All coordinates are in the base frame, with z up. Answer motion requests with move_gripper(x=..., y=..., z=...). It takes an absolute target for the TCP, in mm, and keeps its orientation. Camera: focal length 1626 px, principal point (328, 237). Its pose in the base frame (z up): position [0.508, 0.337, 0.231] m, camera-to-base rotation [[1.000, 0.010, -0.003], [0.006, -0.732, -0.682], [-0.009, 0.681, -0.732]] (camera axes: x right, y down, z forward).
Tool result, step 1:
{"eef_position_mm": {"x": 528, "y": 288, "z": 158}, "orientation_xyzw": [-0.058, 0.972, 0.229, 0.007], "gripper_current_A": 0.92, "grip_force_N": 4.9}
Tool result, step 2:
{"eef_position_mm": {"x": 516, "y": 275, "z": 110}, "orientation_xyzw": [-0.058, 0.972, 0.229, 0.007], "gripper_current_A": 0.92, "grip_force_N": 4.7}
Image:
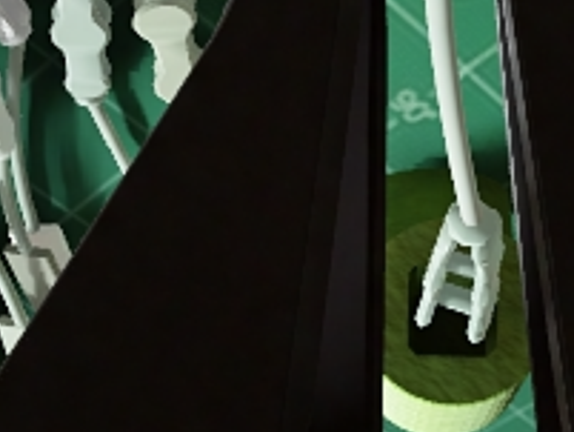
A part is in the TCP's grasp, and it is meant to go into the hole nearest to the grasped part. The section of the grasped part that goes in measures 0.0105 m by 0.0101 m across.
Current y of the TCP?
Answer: 275
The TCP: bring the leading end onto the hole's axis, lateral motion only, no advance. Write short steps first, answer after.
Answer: Now at {"x": 516, "y": 275, "z": 110}
Move by {"x": 0, "y": 1, "z": -2}
x: 516 + 0 = 516
y: 275 + 1 = 276
z: 110 - 2 = 108
Final answer: move_gripper(x=516, y=276, z=108)
